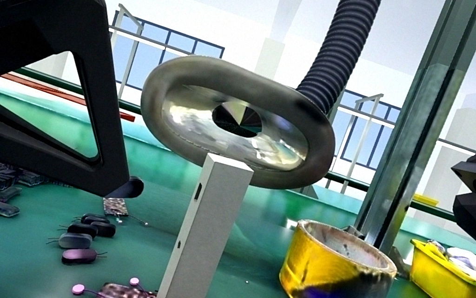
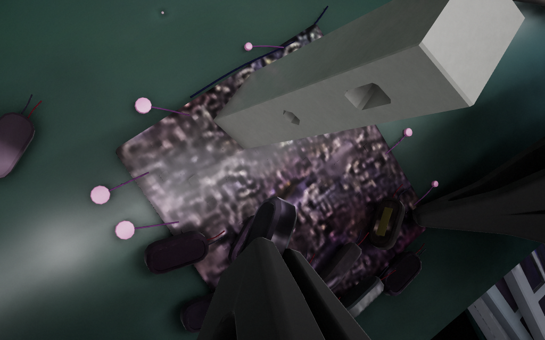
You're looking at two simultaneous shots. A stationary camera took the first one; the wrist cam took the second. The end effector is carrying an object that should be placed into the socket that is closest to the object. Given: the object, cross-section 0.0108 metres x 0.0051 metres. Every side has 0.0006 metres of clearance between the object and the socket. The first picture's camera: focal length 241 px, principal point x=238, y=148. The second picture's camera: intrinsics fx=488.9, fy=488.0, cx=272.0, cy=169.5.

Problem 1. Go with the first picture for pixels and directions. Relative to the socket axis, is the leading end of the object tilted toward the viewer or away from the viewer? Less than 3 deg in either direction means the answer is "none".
Away
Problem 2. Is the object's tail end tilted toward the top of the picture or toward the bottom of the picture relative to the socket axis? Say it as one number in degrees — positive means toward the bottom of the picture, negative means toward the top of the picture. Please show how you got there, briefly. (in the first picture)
Leading end at x=142, y=187
10 mm back along its center line: x=122, y=186
If it were straight, that would be at x=122, y=183
The difference has a component of 3.0 px toward the bottom of the picture
At about 2.06 px/mm, that's 3.0 / 2.06 = 1.5 mm
Its tail end leans asin(1.5 / 10) = 9° that way, so its leading end points toward the top of the picture
So: +9
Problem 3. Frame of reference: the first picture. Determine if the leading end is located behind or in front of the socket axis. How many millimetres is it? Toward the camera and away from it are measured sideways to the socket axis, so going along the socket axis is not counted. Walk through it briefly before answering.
The first picture: leading end at x=142, y=187, socket at x=197, y=193
The second picture: leading end at x=282, y=199, socket at x=366, y=97
Let g be the gap along the axis, d the offset away from the first picture's camera, and s the offset downward in the first picture
s ≈ 2.6 mm
In the first picture it looks 28.7 mm out along the axis: 0.95 g + 0.31 d = 28.7
In the second picture it looks -2.3 mm across the axis (right is positive): -1.0 d - 0.04 s = -2.3
Solving: g = 29.5 mm, d = 2.2 mm
So: Behind, 2.2 mm
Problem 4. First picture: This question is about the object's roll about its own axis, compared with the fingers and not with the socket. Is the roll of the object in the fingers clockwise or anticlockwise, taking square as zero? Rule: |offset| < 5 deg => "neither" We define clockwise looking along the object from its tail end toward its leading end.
neither
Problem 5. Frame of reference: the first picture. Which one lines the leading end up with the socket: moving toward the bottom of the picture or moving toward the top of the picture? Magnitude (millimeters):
Up, 2.6 mm
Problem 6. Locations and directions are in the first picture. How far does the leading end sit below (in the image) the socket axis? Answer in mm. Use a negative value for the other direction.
+2.6
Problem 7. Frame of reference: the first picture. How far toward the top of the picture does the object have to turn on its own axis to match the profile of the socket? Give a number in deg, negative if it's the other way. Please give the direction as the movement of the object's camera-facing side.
0
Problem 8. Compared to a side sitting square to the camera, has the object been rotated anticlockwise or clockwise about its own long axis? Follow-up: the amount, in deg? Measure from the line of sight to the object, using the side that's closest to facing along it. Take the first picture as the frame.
Clockwise, 25 deg
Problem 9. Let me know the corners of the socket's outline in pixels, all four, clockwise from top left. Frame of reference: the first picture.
x=200, y=181, x=202, y=186, x=195, y=205, x=193, y=200
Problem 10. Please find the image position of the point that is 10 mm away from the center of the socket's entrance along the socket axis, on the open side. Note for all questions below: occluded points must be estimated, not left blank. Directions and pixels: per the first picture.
x=180, y=190
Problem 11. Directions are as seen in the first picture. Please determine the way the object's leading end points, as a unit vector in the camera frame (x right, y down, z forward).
[0.75, 0.14, 0.64]
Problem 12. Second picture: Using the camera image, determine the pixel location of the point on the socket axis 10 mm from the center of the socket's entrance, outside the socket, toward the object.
x=343, y=131
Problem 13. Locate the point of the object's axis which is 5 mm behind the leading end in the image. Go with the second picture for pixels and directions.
x=273, y=222
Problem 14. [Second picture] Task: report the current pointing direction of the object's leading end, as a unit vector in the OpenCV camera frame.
[0.36, -0.92, 0.17]
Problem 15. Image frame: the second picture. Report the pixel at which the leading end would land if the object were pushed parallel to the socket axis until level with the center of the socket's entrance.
x=354, y=96
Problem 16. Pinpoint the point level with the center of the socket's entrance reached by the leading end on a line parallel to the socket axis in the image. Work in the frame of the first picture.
x=195, y=197
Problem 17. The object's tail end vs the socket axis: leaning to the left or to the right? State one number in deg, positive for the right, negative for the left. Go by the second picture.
+14
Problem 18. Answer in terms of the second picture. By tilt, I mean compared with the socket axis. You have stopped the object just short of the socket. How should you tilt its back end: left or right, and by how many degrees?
Left, 14°
